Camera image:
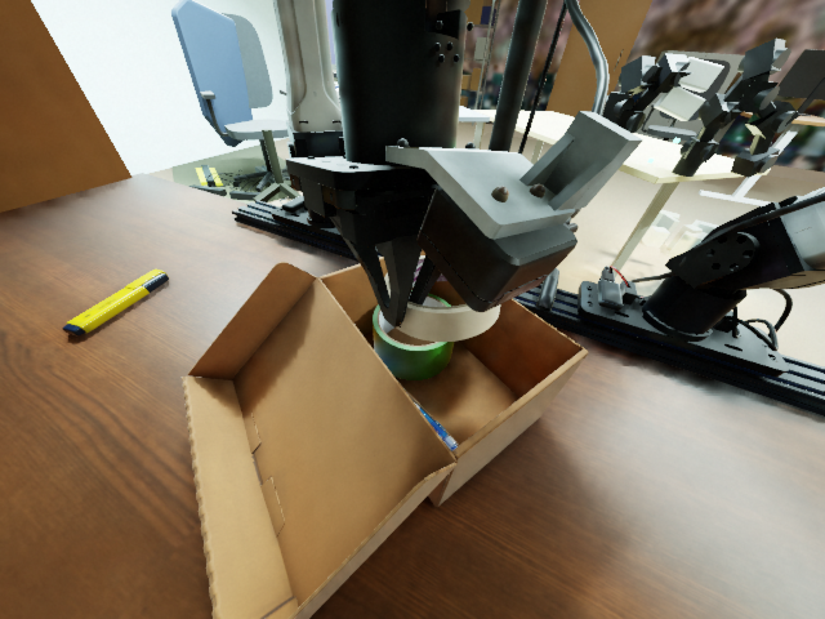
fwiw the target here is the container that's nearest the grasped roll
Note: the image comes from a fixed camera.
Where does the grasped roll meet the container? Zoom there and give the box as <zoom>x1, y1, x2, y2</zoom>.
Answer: <zoom>220, 189, 650, 619</zoom>
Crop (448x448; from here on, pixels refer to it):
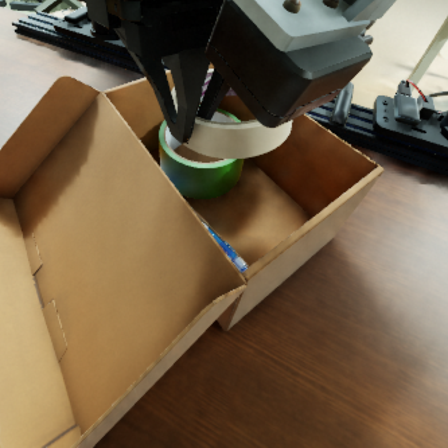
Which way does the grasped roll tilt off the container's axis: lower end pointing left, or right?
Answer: Right
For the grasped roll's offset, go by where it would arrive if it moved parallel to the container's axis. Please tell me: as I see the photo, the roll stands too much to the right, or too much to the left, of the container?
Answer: Too much to the right
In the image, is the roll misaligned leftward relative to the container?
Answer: No
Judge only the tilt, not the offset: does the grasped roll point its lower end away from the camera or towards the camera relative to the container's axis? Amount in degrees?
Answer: 6° towards
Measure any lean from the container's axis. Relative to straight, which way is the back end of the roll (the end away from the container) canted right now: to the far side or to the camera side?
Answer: Far side
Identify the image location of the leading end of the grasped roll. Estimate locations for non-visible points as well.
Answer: [231, 120]
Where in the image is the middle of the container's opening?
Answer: [227, 127]
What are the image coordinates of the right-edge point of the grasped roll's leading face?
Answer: [291, 123]
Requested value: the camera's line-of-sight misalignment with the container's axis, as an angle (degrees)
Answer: 48
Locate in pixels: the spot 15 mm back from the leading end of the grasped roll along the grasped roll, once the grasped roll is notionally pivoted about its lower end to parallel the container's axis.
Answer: [233, 105]
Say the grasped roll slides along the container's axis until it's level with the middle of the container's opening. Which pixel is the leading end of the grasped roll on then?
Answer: [229, 128]
